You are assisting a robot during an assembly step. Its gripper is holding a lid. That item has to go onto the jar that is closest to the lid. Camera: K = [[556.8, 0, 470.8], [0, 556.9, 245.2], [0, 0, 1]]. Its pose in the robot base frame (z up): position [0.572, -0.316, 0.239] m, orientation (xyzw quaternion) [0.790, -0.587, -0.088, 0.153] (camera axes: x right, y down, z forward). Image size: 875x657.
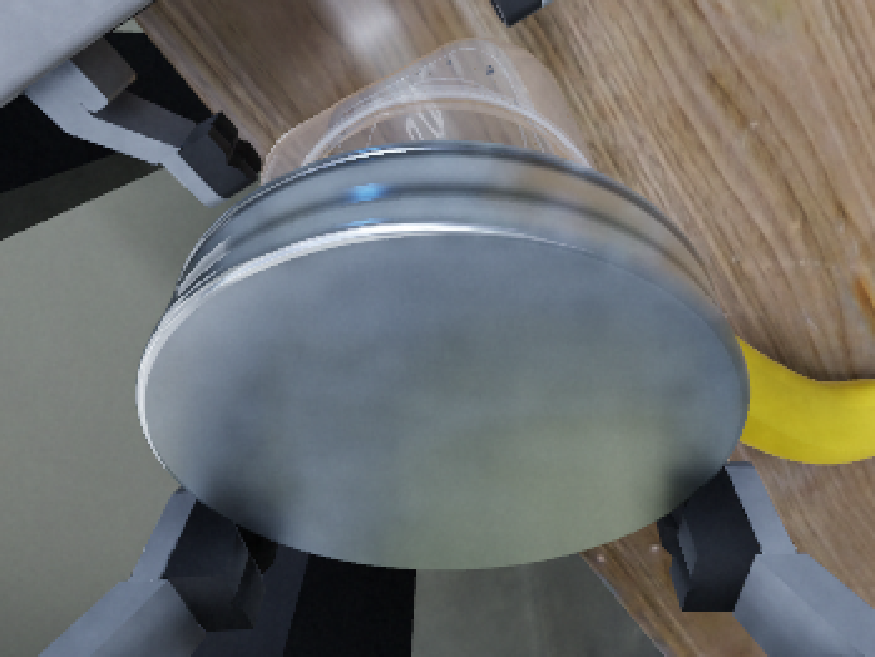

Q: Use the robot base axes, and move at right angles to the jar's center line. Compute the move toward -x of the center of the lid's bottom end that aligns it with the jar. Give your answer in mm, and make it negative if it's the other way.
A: -0.6
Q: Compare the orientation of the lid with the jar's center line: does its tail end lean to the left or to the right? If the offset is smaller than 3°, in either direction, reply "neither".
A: neither
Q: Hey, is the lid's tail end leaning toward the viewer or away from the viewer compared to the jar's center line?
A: Away
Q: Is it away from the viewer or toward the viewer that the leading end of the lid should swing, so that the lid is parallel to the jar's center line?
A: Away
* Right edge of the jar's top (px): [623, 282]
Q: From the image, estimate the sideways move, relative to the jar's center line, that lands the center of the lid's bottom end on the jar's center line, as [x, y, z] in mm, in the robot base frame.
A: [0.6, 0.5, 0.0]
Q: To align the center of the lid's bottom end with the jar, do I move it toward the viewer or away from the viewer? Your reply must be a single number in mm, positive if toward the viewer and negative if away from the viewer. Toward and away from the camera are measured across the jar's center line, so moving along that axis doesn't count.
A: +0.7
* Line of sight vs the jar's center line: 24°
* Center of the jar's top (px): [447, 283]
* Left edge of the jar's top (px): [266, 284]
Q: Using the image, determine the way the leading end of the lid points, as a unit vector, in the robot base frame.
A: [0.32, 0.08, -0.94]
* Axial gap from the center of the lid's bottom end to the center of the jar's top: 32.3 mm
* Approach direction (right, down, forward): [-0.04, -0.34, 0.94]
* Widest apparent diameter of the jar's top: 357 px
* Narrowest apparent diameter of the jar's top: 326 px
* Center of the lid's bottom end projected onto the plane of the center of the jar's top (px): [448, 286]
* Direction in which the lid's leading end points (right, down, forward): [-0.02, -0.64, 0.77]
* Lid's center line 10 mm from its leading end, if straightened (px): [449, 407]
